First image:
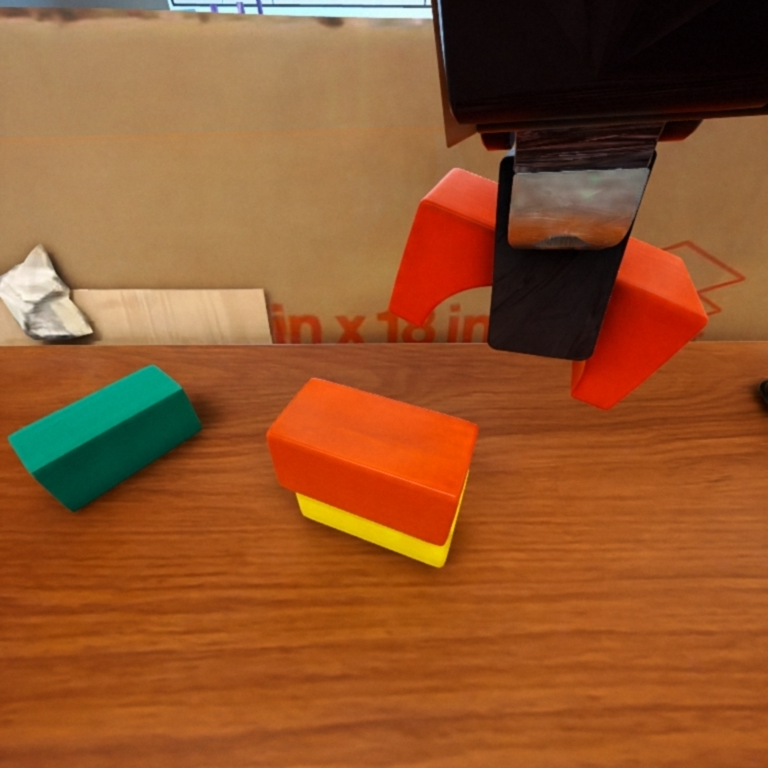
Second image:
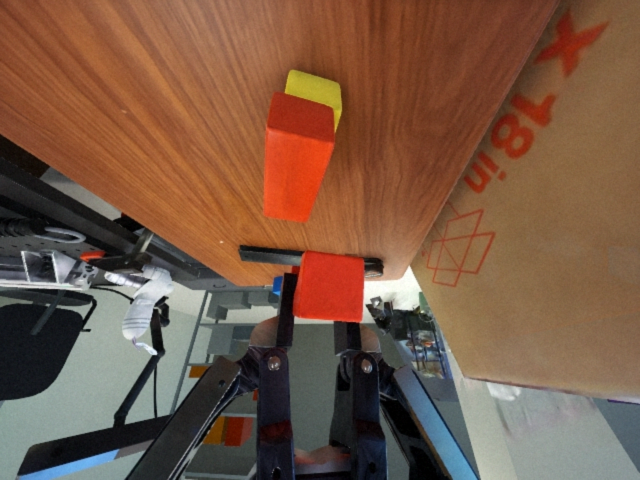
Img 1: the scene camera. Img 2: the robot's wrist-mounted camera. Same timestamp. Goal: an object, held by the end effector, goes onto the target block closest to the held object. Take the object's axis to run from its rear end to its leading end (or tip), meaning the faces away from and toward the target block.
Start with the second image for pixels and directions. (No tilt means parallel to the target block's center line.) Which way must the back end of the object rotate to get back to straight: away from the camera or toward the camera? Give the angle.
Toward the camera, 14.0°
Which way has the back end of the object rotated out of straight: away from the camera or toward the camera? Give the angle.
Away from the camera, 14.0°
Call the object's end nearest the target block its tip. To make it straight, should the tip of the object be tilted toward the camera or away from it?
The tip should be tilted 14.0° away from the camera.
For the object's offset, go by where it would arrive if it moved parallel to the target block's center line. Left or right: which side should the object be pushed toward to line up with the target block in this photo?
left
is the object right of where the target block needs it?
yes
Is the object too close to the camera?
No.
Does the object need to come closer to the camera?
Yes.
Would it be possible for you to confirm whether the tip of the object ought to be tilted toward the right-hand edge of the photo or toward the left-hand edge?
It ought to be tilted toward the left-hand edge.
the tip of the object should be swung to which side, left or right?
left
